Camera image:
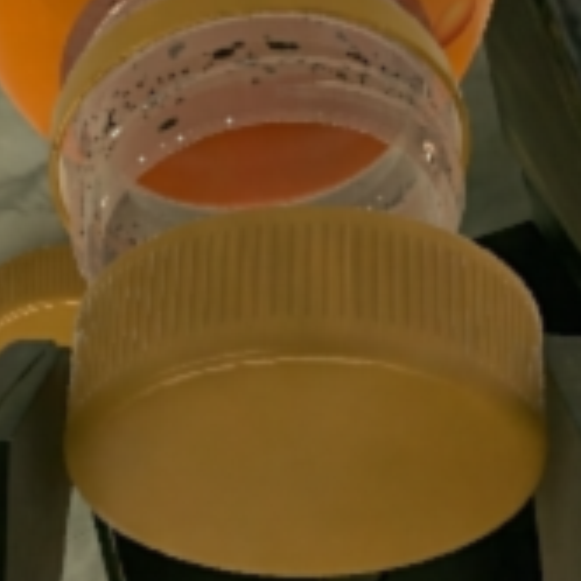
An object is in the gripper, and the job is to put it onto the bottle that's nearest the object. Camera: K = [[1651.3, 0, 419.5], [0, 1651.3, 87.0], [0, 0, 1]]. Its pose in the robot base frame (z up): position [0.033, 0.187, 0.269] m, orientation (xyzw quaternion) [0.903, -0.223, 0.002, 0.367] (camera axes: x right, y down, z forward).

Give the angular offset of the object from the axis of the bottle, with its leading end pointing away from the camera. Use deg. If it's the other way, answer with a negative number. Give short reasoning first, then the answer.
Leading end at (309, 343)
10 mm back along its center line: (308, 446)
If it were straight, that would be at (324, 437)
The difference has a component of 7.8 px away from the camera
At about 7.18 px/mm, that's 7.8 / 7.18 = 1.1 mm
Its tail end leans asin(1.1 / 10) = 6° that way, so its leading end points toward the camera
=> -6
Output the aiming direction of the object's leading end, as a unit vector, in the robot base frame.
[0.17, 0.05, -0.98]
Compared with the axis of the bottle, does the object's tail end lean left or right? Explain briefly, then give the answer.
Leading end at (309, 343)
10 mm back along its center line: (308, 446)
If it were straight, that would be at (324, 437)
The difference has a component of 17.3 px left
At about 12.11 px/mm, that's 17.3 / 12.11 = 1.4 mm
Its tail end leans asin(1.4 / 10) = 8° that way, so its leading end points right
=> Left
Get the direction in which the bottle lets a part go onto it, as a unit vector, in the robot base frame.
[0.00, 0.00, -1.00]
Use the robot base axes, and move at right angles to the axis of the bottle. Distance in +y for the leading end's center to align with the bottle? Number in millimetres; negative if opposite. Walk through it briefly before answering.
Move right ≈ -1.8 mm, along [0.93, -0.37, 0.00]
Move away from the camera ≈ -0.6 mm, along [-0.37, -0.93, 0.00]
y: -1.8 × -0.37 + -0.6 × -0.93 = 1.2 mm
=> 1.2
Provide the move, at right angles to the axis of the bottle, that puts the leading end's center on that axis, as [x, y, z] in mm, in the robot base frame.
[-1.4, 1.2, 0.0]
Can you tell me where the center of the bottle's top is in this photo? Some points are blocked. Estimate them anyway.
(275, 247)
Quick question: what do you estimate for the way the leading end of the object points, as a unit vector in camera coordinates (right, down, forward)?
[-0.03, -0.75, 0.66]
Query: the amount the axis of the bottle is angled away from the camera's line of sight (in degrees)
48
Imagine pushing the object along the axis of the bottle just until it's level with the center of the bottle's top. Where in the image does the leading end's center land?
(295, 249)
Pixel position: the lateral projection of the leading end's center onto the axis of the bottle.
(289, 342)
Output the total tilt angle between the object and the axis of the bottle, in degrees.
10
